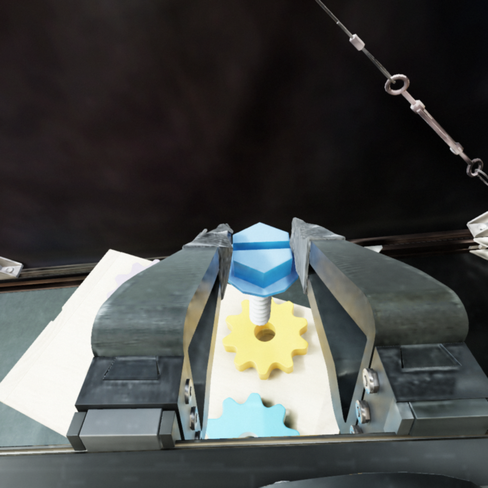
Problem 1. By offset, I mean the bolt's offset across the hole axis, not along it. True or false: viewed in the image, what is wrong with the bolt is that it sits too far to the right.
False
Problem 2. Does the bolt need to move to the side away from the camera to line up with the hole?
Yes
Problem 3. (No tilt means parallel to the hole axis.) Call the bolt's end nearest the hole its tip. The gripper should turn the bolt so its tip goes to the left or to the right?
So the tip goes to the right.
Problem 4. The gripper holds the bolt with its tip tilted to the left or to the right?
The tip is tilted to the left.
